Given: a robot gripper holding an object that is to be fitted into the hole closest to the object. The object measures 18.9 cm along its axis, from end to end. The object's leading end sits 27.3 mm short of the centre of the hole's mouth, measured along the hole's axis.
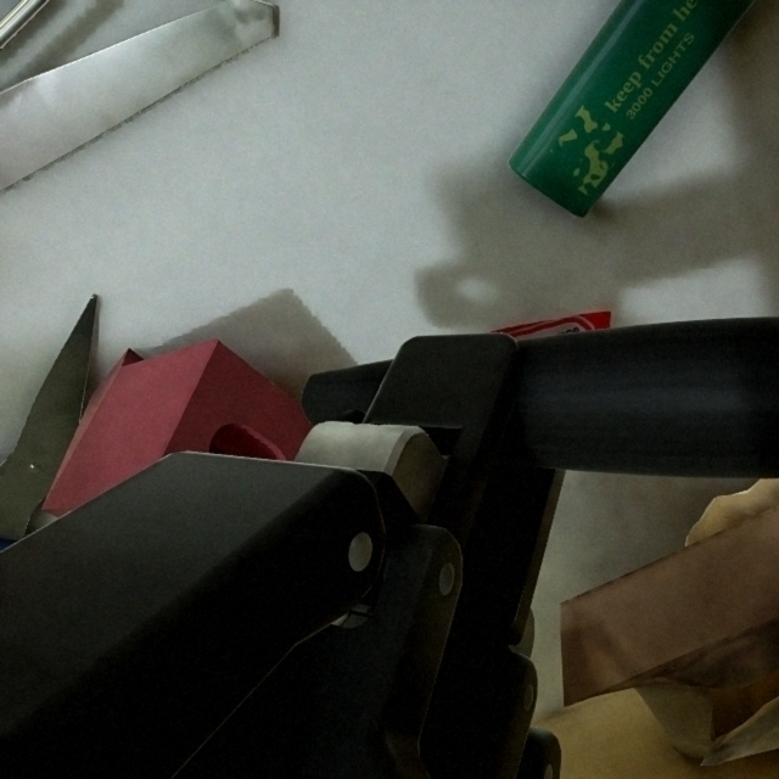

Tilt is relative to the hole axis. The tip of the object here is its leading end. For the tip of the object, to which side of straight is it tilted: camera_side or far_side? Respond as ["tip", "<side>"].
["tip", "camera_side"]

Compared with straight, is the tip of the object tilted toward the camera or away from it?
The tip is tilted 7.0° toward the camera.

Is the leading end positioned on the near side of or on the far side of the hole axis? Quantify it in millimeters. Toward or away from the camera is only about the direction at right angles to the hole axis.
Near side, 1.5 mm

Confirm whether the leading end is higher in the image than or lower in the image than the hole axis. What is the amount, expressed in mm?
Higher, 10.2 mm

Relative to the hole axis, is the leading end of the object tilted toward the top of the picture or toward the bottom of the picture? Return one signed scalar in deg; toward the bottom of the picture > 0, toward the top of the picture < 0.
-6.4

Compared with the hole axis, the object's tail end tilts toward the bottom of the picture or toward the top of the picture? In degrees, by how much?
Down, 6.4 degrees
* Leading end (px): [322, 409]
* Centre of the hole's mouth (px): [251, 464]
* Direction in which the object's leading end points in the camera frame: [-0.85, 0.03, 0.53]
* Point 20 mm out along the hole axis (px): [309, 458]
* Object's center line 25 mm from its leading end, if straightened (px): [415, 393]
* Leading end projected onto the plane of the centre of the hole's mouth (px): [241, 423]
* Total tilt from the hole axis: 9.5 degrees
